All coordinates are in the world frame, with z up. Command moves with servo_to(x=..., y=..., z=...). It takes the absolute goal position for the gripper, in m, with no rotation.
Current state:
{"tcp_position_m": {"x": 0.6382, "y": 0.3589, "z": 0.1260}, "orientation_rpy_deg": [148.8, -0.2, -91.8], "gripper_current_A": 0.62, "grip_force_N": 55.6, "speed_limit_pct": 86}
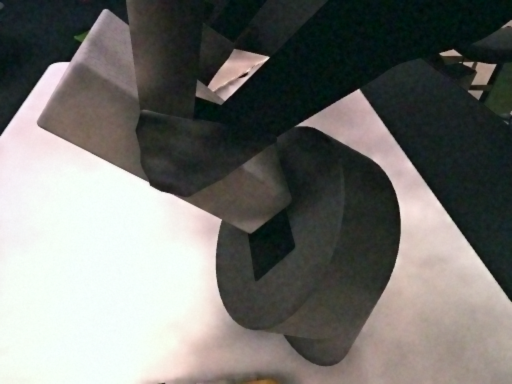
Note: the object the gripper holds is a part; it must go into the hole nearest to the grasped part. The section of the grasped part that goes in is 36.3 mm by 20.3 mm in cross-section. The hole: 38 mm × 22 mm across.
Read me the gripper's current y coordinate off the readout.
0.3589 m

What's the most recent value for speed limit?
86%
